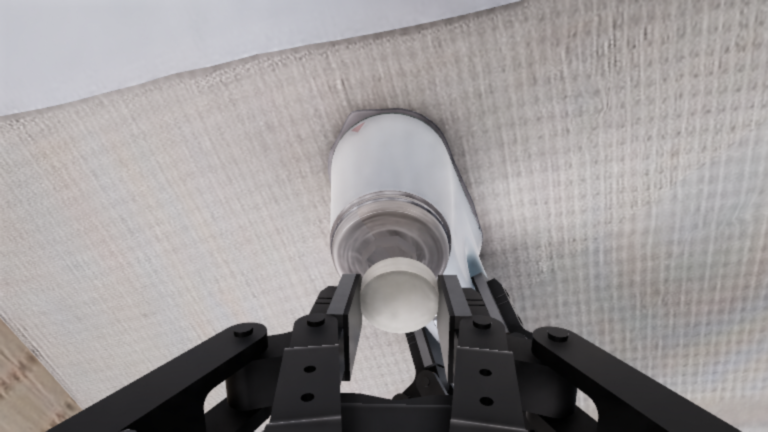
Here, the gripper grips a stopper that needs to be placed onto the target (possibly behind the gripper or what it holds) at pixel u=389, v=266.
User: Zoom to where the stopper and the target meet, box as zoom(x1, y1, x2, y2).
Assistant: zoom(330, 200, 480, 350)
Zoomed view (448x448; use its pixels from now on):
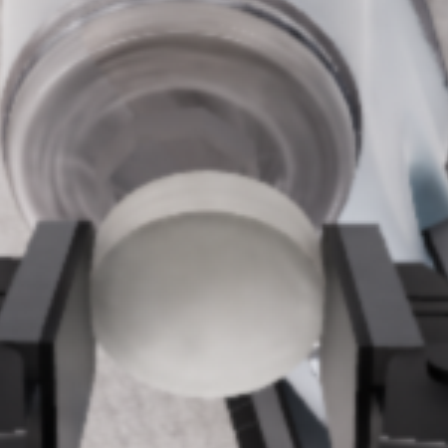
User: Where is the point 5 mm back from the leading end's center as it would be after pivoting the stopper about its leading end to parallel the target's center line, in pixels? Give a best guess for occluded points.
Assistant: x=207, y=293
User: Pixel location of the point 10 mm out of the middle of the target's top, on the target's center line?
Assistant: x=177, y=242
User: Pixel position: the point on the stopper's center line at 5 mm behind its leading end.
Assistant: x=206, y=292
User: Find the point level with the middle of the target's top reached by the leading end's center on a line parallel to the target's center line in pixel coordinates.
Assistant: x=206, y=185
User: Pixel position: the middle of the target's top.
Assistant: x=178, y=198
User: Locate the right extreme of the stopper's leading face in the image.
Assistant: x=323, y=269
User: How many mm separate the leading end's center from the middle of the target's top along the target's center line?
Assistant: 18 mm
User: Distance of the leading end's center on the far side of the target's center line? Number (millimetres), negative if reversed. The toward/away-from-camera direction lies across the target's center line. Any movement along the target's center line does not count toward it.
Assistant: -2
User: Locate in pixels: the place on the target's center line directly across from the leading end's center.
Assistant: x=176, y=282
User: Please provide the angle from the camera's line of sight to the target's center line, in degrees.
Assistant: 36°
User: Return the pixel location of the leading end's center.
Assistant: x=206, y=267
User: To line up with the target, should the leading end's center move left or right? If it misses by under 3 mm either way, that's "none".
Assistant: Left
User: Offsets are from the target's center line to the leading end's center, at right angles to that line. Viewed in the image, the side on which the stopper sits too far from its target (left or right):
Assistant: Right
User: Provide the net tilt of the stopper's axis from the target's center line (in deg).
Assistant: 1°
